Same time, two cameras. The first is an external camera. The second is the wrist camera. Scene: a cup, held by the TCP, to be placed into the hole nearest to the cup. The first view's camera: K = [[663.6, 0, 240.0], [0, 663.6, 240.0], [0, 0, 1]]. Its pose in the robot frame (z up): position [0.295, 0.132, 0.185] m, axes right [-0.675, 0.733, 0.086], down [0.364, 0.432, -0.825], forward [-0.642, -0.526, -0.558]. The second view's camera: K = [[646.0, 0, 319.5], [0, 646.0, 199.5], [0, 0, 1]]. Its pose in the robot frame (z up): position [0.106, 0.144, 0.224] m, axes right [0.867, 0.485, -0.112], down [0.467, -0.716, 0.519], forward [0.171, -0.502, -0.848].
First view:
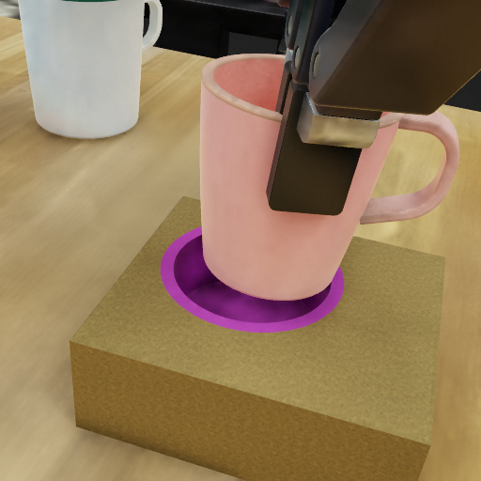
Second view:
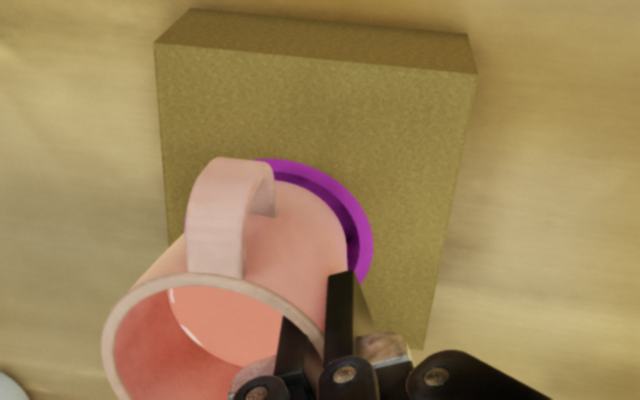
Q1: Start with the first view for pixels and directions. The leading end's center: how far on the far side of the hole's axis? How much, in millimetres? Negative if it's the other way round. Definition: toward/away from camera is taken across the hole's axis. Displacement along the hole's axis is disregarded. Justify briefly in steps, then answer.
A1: The first view: leading end at [268, 263], hole at [252, 270]
The second view: leading end at [278, 240], hole at [277, 243]
Let g be the gap along the axis, d the offset away from the first view's camera, and s the offset to the right in the first view
s ≈ 5.2 mm
In the first view it looks 3.2 mm out along the axis: 0.81 g + 0.59 d - 0.01 s = 3.2
In the second view it looks 0.0 mm across the axis (right is positive): -0.92 d - 0.39 s = 0.0
Solving: g = 5.6 mm, d = -2.2 mm
Final answer: -2.2
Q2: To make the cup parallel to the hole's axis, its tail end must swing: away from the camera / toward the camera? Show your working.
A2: Leading end at [268, 263]
10 mm back along its center line: [272, 239]
If it were straight, that would be at [271, 240]
The difference has a component of 0.8 px away from the camera
At about 1.57 px/mm, that's 0.8 / 1.57 = 0.5 mm
Its tail end leans asin(0.5 / 10) = 3° that way, so its leading end points toward the camera
Final answer: toward
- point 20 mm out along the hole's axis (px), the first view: [258, 224]
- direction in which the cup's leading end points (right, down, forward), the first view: [-0.14, 0.85, 0.51]
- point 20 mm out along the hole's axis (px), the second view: [267, 278]
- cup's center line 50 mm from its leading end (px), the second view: [236, 336]
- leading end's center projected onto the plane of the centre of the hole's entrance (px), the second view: [281, 230]
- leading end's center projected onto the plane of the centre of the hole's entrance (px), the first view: [266, 275]
